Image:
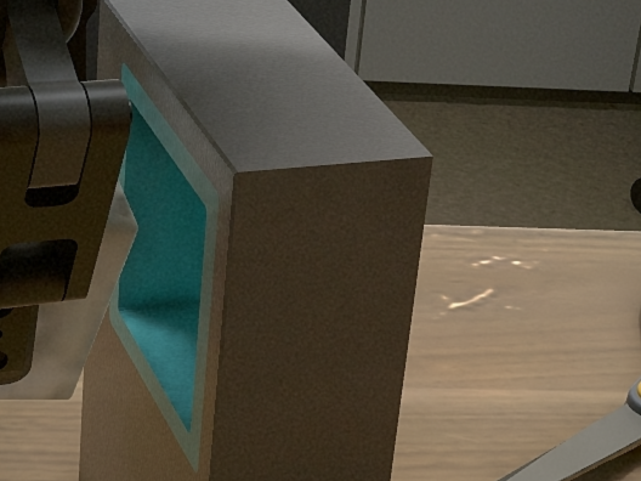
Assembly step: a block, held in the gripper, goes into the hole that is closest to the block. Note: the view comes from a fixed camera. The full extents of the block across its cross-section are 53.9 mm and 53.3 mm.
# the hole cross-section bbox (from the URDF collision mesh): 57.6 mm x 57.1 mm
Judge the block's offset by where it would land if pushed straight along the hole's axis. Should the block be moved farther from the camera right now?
No
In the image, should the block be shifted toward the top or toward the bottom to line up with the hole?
Toward the bottom
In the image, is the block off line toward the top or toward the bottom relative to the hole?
Toward the top
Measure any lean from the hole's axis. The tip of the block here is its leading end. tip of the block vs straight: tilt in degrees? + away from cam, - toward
+8°
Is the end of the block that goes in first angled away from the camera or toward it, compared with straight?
away
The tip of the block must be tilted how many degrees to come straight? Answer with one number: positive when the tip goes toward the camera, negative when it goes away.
+8°
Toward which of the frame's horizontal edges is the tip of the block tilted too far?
Toward the bottom edge
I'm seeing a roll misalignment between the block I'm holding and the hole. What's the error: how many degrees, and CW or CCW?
14° CW
